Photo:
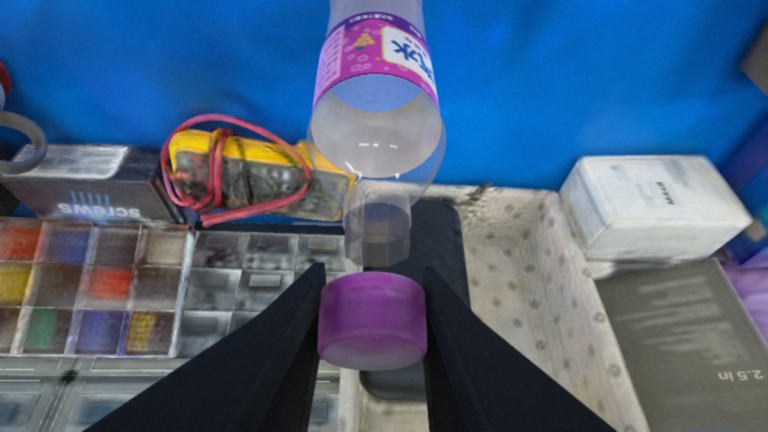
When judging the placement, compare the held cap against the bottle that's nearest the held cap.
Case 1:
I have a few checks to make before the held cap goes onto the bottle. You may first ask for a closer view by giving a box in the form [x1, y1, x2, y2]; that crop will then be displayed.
[250, 100, 540, 390]
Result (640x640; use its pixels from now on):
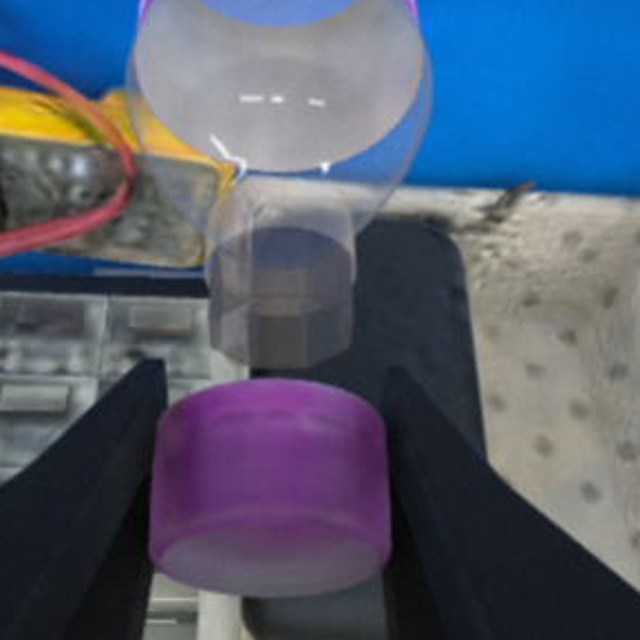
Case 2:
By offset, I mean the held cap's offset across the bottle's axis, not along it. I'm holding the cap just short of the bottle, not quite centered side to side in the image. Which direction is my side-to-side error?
Leftward.
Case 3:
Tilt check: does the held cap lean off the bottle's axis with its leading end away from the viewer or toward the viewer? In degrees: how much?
0.9 degrees away
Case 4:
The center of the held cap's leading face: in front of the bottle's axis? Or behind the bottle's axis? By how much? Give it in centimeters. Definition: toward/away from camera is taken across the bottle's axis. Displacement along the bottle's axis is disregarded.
1.44 cm in front
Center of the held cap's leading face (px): [271, 434]
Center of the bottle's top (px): [280, 333]
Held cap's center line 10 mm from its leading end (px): [270, 507]
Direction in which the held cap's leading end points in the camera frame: [-0.01, -0.79, 0.61]
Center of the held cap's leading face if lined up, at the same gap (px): [282, 477]
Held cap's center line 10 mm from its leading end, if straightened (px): [271, 508]
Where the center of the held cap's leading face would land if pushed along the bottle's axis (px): [270, 282]
